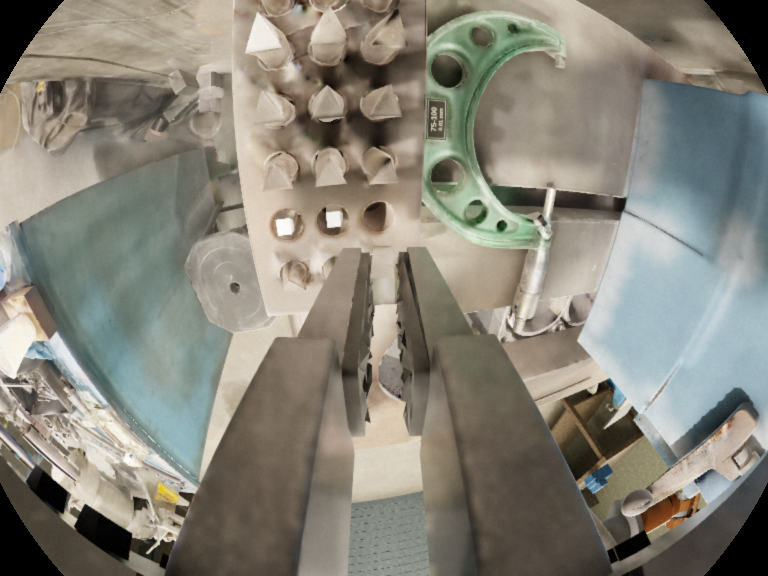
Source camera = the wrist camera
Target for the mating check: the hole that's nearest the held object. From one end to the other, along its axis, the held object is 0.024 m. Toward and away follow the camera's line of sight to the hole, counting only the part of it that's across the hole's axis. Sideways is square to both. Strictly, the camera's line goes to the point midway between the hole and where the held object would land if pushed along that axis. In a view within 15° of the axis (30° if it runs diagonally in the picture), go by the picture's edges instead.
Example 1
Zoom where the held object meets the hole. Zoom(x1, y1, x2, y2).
zoom(310, 160, 480, 330)
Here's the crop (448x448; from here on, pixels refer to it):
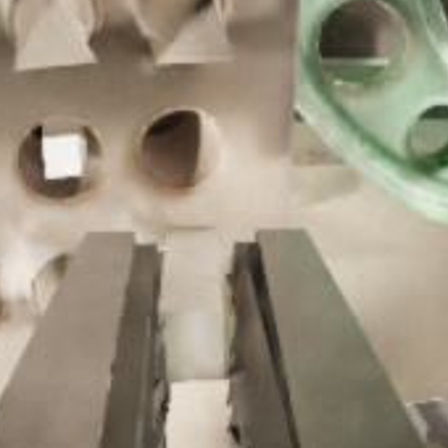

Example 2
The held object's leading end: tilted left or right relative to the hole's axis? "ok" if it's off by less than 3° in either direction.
Right

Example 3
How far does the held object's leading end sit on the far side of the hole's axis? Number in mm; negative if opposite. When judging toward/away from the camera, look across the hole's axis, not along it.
0.1

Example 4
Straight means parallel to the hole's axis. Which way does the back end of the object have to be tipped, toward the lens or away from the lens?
Away from the lens

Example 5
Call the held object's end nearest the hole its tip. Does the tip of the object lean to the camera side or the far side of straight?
It leans to the far side, by 11°.
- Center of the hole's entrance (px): (182, 151)
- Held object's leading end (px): (196, 253)
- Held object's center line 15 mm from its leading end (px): (196, 305)
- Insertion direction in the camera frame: [-0.19, -0.51, 0.84]
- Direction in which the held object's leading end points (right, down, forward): [0.00, -0.41, 0.91]
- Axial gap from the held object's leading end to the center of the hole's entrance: 29.3 mm
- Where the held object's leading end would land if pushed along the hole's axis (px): (156, 164)
